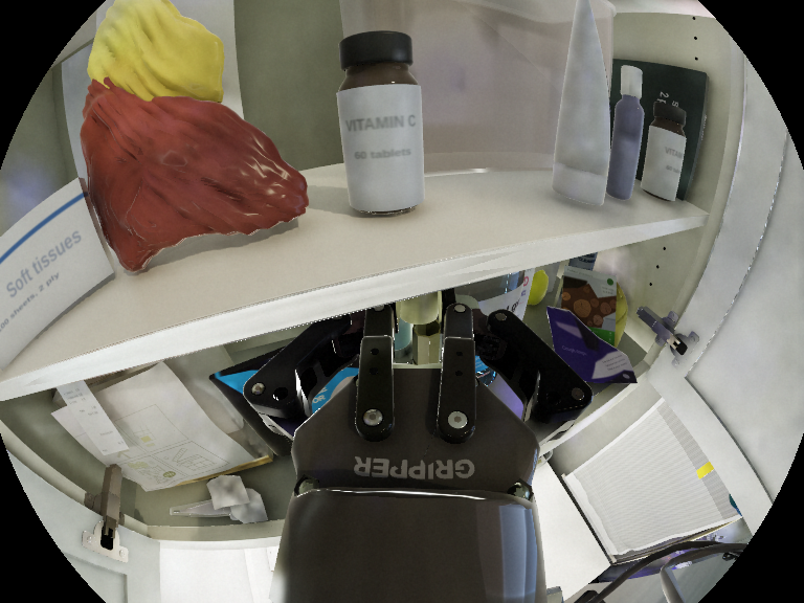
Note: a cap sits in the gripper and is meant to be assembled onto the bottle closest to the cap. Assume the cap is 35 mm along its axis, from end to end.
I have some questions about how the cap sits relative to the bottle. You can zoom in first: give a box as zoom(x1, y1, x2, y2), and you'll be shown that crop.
zoom(350, 260, 460, 370)
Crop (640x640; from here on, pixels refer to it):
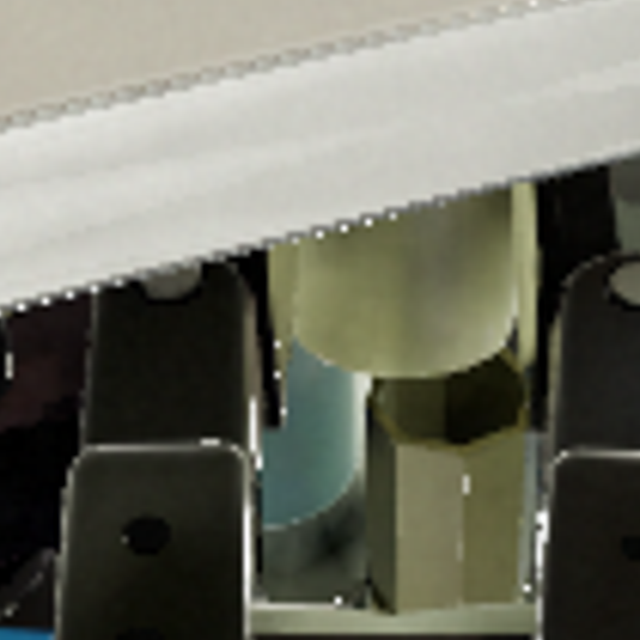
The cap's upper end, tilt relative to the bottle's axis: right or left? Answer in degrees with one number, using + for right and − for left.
2
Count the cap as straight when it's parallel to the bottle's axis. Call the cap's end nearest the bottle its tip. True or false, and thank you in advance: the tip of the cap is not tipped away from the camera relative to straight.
True
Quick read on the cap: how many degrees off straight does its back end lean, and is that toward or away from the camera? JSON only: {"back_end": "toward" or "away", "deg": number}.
{"back_end": "away", "deg": 12}
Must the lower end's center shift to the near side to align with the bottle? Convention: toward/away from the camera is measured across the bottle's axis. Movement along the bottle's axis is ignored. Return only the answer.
No
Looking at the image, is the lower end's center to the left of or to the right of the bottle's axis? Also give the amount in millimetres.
Left, 5.7 mm
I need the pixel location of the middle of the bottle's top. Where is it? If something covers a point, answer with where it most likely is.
[452, 393]
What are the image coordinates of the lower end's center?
[402, 327]
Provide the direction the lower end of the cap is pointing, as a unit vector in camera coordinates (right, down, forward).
[0.01, 0.90, 0.43]
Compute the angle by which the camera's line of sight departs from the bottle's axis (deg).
48 degrees
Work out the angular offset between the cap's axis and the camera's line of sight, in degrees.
62 degrees
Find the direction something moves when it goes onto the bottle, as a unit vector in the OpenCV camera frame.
[0.05, 0.80, 0.60]
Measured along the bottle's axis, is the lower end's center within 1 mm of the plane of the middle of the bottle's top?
No
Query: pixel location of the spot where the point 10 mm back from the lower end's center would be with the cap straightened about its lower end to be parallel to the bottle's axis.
[401, 255]
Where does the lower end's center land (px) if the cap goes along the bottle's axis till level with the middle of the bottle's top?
[403, 404]
